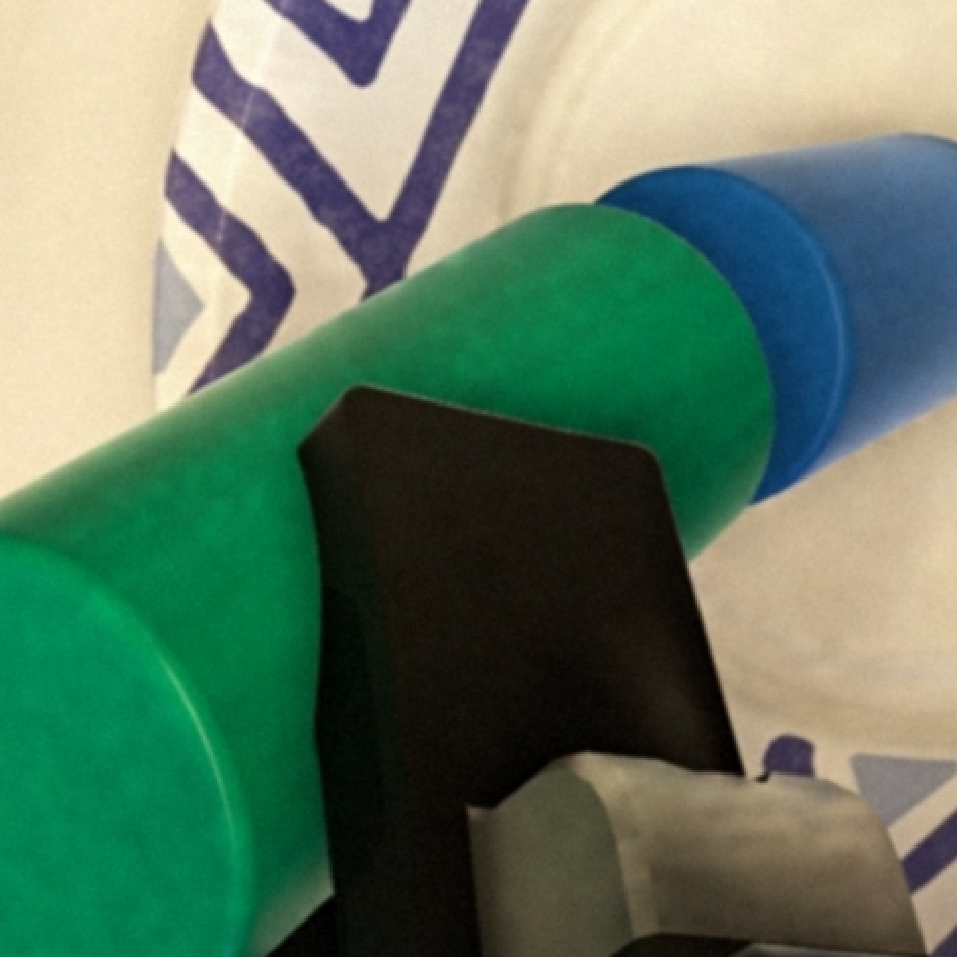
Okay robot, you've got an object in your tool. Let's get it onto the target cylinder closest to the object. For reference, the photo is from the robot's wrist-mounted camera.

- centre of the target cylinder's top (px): x=685, y=340
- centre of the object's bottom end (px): x=611, y=377
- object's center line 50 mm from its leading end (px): x=167, y=695
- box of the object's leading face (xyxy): [458, 199, 778, 550]
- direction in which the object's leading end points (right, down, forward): [0.47, -0.20, 0.86]
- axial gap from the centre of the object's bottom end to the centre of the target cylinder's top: 18 mm
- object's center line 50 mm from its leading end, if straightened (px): x=199, y=511
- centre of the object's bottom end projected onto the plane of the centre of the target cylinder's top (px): x=707, y=346
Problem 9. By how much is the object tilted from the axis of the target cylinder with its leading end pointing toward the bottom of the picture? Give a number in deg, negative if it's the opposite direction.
-11
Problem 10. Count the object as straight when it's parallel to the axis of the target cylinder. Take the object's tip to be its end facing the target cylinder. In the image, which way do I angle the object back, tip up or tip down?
Tip down
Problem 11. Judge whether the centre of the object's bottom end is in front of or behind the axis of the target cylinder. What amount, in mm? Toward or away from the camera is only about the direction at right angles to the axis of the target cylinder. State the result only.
in front, 2 mm
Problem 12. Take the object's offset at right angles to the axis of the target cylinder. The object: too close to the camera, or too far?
Too close
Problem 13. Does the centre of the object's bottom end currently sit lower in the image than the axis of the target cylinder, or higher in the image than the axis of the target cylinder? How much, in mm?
lower, 1 mm
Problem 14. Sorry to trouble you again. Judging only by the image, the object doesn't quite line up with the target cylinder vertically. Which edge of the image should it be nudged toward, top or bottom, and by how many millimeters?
Top, 1 mm
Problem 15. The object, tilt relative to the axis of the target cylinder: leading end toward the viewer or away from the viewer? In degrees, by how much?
toward, 8°
